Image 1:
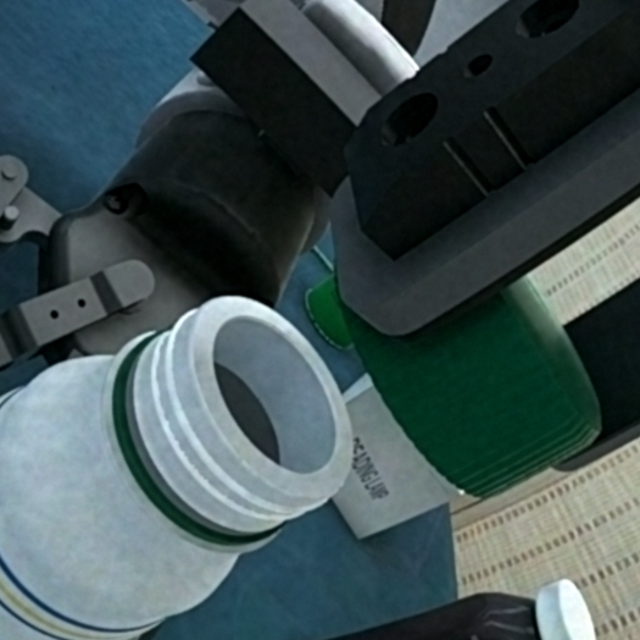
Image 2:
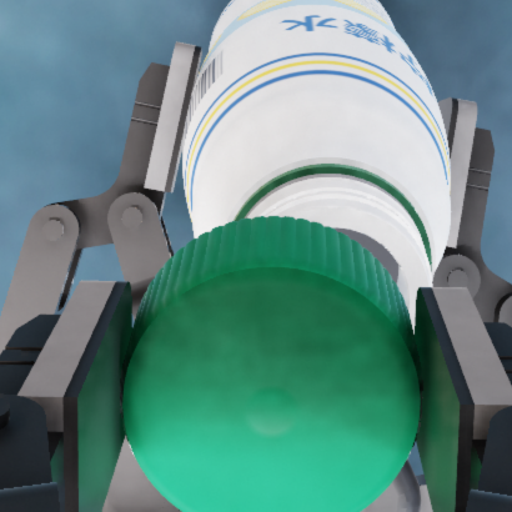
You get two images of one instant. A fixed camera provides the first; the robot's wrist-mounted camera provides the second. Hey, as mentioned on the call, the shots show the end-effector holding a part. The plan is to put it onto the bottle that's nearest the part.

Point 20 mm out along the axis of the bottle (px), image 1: x=389, y=320
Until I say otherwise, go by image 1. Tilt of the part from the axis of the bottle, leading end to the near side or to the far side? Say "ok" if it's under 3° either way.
ok
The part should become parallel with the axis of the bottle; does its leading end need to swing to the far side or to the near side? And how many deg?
0°
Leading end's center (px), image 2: x=273, y=347
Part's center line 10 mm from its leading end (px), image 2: x=272, y=381
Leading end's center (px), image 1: x=429, y=363
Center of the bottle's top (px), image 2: x=331, y=301
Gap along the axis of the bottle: 20 mm
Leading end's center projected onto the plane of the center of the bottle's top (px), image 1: x=325, y=425
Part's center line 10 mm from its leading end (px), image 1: x=488, y=325
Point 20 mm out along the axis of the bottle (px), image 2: x=338, y=360
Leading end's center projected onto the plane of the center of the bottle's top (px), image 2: x=273, y=290
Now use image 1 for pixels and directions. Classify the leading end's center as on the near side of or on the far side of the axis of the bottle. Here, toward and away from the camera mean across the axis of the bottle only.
Far side
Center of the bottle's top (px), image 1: x=281, y=391
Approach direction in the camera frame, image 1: [-0.71, 0.57, 0.41]
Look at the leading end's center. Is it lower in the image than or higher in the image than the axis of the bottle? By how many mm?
8 mm lower
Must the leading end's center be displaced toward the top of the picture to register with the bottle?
Yes
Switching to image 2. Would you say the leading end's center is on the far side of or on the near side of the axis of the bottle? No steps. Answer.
Near side
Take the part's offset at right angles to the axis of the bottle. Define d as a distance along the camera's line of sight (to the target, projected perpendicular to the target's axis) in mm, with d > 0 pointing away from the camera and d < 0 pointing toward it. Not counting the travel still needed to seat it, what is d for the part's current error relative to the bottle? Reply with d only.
-2
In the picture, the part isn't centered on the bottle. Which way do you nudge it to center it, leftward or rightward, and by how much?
Rightward, 10 mm
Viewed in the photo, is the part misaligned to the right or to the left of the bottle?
Left
